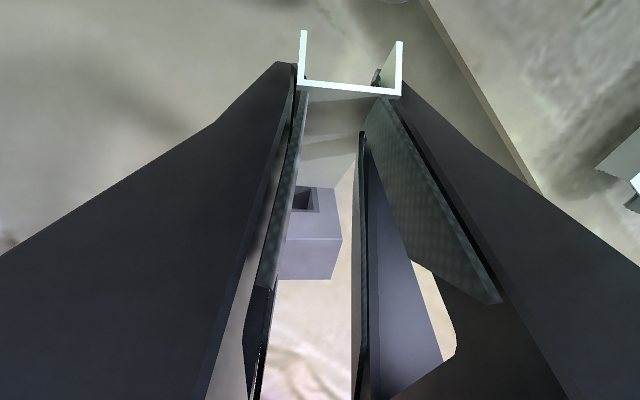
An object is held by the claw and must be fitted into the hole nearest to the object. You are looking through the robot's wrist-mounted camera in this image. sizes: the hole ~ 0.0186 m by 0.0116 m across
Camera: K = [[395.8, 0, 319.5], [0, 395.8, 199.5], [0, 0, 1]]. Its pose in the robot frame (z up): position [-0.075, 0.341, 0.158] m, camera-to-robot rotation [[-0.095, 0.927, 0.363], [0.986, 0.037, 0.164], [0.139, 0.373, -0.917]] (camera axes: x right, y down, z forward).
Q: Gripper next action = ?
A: Tilt the object's back end 33.2 degrees farther from the camera, pivoting on its leading end. Turn it 4.8 degrees counterclockwise, as seen from its back end. Move the object 0.69 cm left and 0.53 cm farther from the camera. Then slide it straight in.

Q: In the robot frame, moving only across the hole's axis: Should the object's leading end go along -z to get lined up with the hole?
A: Yes

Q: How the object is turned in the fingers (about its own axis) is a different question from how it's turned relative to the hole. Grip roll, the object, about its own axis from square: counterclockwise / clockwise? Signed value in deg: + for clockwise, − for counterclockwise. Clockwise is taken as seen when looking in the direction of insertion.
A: -1.7

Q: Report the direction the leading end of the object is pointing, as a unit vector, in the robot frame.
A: [0.52, 0.07, -0.85]

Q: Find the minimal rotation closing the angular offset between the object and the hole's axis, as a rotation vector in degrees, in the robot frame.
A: [-2, -33, -4]

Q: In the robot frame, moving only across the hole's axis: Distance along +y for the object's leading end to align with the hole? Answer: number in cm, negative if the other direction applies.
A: -0.59

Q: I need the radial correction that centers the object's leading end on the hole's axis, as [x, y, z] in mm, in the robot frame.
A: [-2.7, -5.9, -5.6]
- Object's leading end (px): x=311, y=173
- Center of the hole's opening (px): x=288, y=197
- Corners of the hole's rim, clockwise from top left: x=263, y=185, x=311, y=187, x=313, y=209, x=263, y=208
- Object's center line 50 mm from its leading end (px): x=330, y=120
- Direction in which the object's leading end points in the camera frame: [-0.10, 0.16, 0.98]
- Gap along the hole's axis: 1.92 cm
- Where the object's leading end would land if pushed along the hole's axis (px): x=304, y=210
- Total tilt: 33.2 degrees
